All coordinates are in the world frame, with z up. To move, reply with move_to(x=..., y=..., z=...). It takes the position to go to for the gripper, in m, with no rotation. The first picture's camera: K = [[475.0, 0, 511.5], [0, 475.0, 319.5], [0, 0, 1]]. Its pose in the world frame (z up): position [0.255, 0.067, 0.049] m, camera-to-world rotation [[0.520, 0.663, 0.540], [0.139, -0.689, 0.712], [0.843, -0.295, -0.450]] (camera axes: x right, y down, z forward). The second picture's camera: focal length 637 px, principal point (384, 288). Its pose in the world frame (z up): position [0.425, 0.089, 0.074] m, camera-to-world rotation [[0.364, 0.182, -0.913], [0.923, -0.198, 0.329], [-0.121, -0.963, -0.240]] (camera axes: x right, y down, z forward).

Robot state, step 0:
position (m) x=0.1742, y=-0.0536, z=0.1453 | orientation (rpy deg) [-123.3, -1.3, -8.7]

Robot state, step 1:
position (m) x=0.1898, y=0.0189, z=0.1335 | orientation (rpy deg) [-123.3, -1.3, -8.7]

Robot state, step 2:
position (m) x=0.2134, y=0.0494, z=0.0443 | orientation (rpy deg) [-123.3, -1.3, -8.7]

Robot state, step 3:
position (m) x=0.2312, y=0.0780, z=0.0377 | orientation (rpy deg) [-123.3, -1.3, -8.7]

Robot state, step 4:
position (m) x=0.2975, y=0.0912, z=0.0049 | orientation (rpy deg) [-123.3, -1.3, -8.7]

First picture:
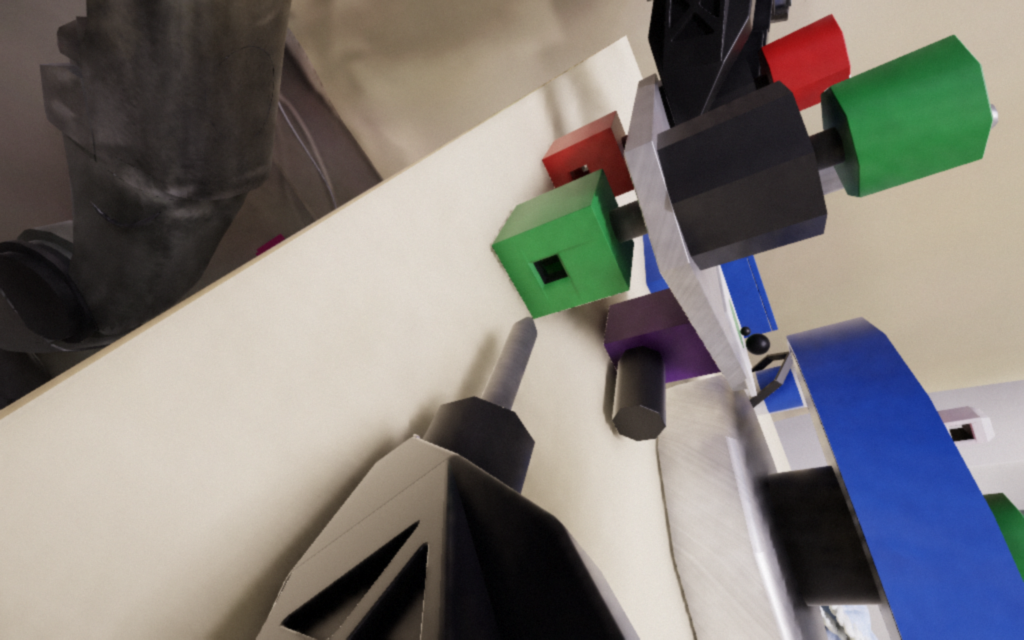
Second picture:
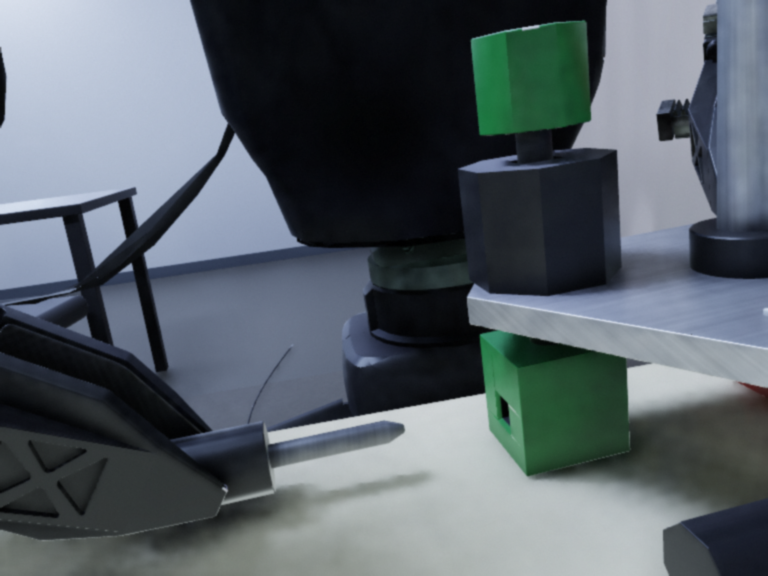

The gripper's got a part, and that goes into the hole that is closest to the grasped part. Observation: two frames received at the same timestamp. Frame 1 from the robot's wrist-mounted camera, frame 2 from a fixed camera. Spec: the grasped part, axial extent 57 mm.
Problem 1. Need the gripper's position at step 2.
x=0.2134, y=0.0494, z=0.0443
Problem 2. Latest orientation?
[-123.3, -1.3, -8.7]
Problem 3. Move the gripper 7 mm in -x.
move_to(x=0.2905, y=0.0912, z=0.0049)
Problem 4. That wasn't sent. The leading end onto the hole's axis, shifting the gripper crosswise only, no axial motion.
move_to(x=0.2988, y=0.0910, z=0.0040)
